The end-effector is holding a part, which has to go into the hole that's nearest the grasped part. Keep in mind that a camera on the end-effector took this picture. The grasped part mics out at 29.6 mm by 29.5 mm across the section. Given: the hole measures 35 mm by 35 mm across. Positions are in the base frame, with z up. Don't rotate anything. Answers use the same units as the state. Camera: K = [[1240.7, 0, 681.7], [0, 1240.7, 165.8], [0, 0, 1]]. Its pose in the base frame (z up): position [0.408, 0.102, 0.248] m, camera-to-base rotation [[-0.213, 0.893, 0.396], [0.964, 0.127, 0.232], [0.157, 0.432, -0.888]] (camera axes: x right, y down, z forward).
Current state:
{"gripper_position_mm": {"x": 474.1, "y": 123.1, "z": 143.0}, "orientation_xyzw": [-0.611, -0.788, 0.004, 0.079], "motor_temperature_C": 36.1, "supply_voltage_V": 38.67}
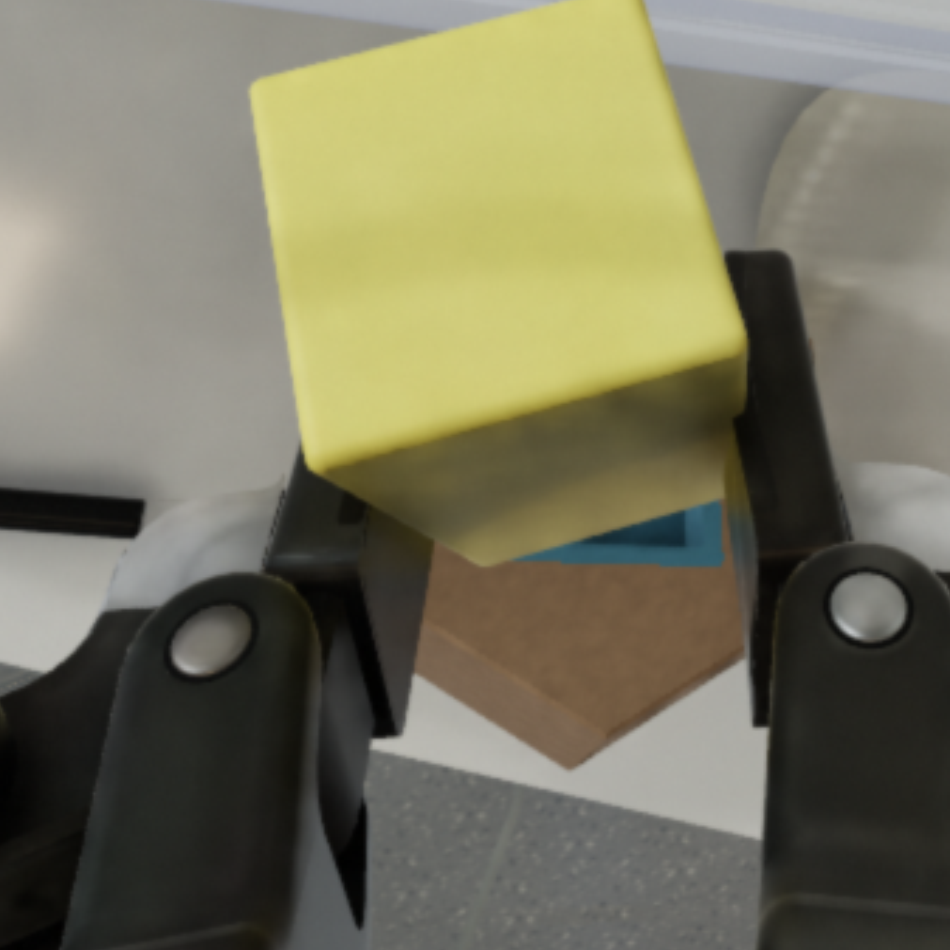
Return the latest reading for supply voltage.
38.67 V
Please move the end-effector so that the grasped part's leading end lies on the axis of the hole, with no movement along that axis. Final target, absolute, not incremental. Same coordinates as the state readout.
{"x": 460.7, "y": 140.3, "z": 122.0}
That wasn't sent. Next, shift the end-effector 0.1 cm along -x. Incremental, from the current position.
{"x": -1.0, "y": 0.0, "z": 0.0}
